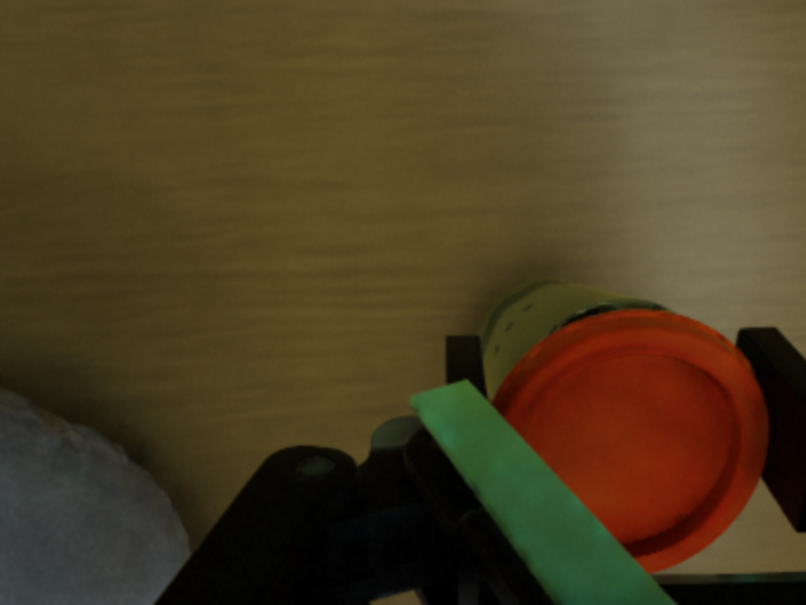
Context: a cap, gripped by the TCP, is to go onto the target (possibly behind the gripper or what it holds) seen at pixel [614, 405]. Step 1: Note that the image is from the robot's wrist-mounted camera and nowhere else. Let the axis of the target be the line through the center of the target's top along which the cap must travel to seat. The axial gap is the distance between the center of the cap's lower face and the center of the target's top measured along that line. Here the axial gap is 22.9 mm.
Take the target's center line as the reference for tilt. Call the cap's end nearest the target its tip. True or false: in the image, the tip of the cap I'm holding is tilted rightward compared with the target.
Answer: True
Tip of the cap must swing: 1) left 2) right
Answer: 1
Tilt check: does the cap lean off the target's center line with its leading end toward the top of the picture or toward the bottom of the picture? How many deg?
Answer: 7.5° up
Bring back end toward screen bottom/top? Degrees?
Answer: Toward screen top, 7.5°
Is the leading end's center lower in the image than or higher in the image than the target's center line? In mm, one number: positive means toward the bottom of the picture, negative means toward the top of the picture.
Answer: +0.1
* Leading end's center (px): [621, 442]
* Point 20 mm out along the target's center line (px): [649, 436]
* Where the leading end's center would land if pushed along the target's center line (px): [585, 406]
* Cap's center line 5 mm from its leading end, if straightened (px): [631, 452]
